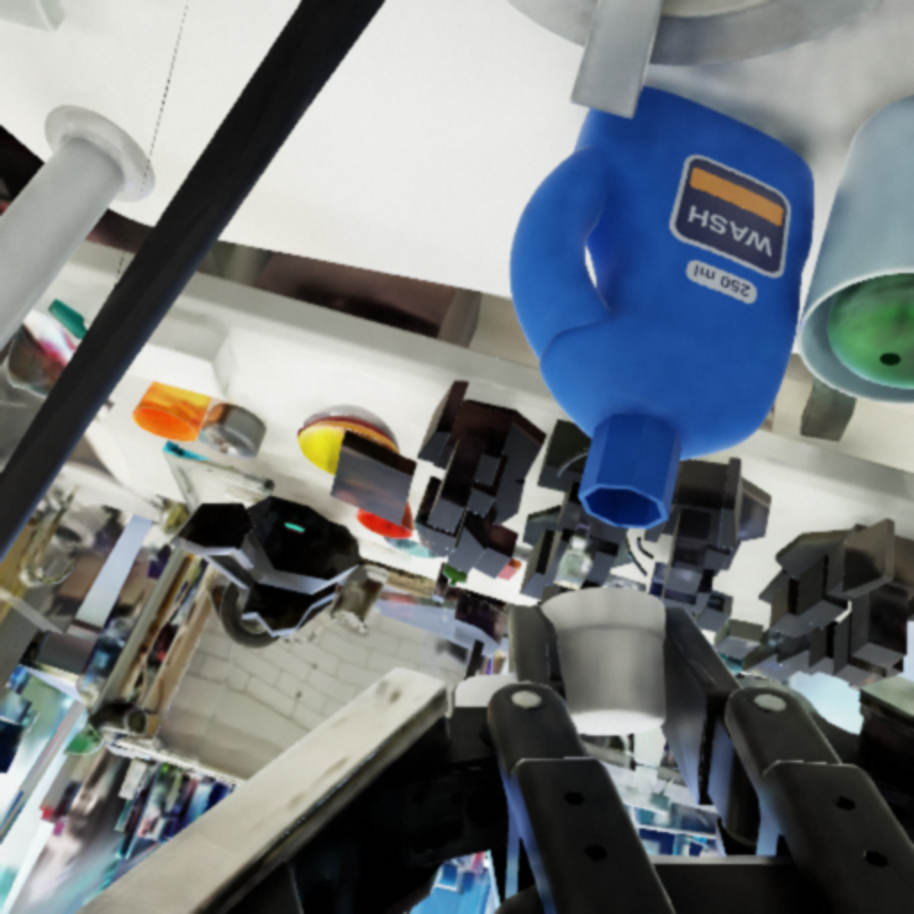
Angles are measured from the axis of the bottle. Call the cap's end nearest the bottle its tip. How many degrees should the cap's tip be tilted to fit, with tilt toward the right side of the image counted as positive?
15°

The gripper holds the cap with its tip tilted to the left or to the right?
The tip is tilted to the left.

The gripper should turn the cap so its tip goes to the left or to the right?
So the tip goes to the right.
